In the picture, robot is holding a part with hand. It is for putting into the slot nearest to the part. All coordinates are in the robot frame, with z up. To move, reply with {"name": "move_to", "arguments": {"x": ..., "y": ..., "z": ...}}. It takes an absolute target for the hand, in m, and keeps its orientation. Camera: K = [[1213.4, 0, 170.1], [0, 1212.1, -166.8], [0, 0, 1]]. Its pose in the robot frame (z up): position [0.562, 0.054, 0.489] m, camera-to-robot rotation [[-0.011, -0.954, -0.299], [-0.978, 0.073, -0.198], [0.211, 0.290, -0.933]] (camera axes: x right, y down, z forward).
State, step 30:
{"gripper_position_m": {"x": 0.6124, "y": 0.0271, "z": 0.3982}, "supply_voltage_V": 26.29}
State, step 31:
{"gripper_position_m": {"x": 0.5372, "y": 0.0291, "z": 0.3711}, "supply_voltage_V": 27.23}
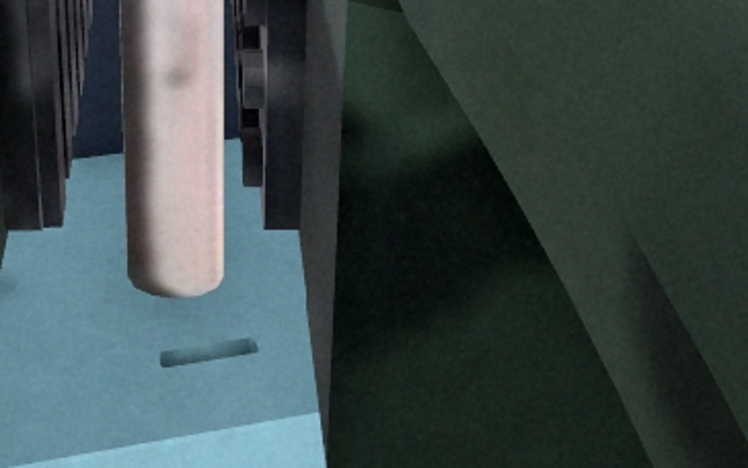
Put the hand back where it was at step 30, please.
{"name": "move_to", "arguments": {"x": 0.6124, "y": 0.0271, "z": 0.3982}}
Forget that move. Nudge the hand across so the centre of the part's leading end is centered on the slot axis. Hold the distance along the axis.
{"name": "move_to", "arguments": {"x": 0.5372, "y": 0.0240, "z": 0.3665}}
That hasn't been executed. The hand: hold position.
{"name": "move_to", "arguments": {"x": 0.5372, "y": 0.0291, "z": 0.3711}}
